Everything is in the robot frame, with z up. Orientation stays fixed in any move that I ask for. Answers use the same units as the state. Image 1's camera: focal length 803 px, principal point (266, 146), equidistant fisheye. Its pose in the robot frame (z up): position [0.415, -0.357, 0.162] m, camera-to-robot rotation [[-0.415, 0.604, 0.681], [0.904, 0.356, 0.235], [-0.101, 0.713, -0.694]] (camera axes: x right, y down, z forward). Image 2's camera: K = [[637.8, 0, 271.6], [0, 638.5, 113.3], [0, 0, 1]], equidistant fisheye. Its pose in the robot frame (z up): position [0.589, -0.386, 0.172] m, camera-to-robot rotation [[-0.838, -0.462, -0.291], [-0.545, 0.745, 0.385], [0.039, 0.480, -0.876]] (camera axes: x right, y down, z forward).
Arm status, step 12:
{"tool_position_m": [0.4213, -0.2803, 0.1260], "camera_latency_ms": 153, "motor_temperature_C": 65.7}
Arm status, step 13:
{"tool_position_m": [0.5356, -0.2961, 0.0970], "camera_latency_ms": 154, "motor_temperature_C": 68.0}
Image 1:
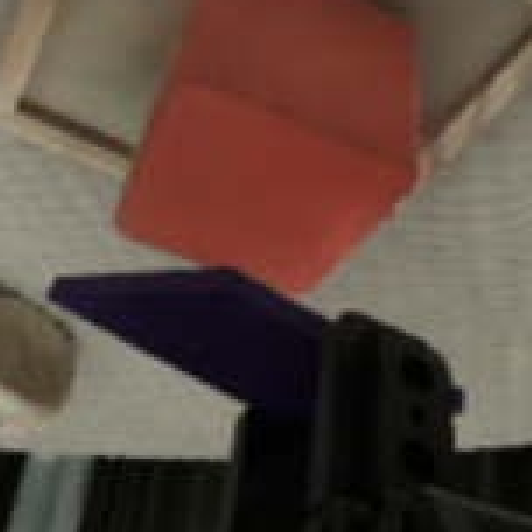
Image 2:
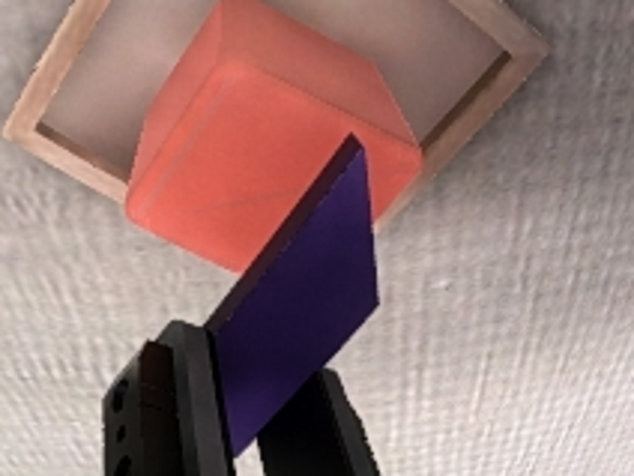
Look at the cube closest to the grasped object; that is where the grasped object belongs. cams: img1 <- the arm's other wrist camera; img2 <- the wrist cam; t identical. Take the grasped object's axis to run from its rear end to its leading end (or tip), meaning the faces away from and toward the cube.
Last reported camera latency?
154 ms

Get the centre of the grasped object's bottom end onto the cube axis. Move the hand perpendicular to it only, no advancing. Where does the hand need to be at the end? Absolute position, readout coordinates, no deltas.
[0.5393, -0.3004, 0.0970]

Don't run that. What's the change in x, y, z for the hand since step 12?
[0.1143, -0.0158, -0.0290]
